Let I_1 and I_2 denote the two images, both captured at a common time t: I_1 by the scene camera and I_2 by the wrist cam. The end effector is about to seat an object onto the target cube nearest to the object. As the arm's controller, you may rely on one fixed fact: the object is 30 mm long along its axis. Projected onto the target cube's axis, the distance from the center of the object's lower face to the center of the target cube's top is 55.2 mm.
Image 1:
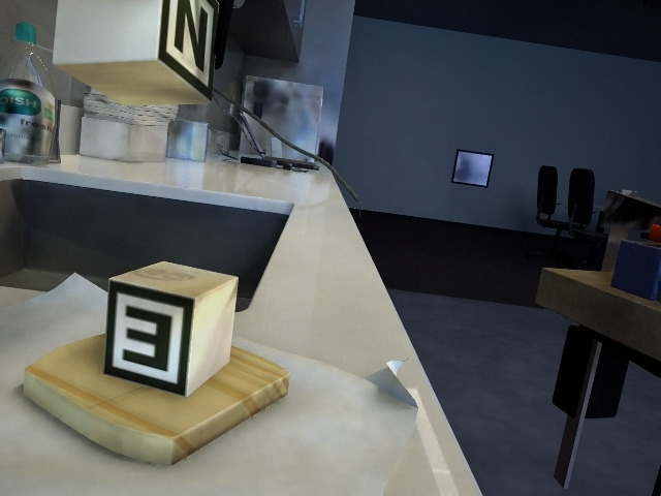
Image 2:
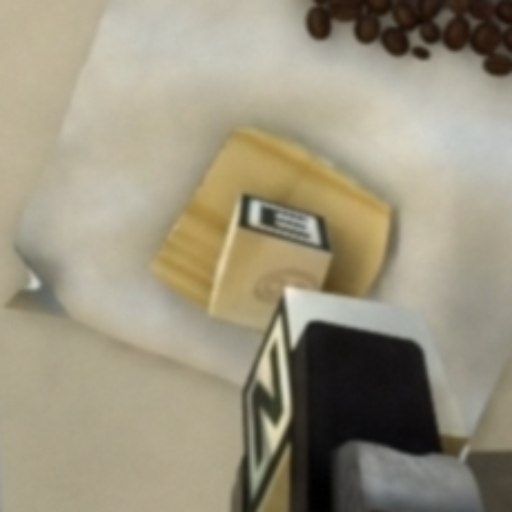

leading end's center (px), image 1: [137, 86]
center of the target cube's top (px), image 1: [177, 277]
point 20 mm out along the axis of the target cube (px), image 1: [183, 214]
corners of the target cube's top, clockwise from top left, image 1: [106, 277], [162, 260], [240, 276], [196, 297]
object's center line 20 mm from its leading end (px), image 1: [144, 15]
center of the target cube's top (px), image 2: [270, 286]
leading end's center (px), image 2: [330, 351]
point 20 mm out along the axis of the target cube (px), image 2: [270, 321]
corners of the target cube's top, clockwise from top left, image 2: [235, 226], [335, 253], [303, 343], [206, 319]
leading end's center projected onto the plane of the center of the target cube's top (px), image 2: [313, 245]
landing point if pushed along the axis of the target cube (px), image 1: [124, 282]
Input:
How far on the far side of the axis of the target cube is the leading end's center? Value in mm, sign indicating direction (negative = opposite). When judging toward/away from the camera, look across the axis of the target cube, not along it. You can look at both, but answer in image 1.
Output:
-8.6
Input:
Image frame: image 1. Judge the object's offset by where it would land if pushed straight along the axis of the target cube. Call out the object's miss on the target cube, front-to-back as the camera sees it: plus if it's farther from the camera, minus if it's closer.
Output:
-8.6 mm
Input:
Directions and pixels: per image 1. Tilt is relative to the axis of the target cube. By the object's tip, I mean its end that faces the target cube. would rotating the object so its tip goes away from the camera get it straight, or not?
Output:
yes
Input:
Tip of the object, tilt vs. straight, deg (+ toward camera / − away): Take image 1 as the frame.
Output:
16°
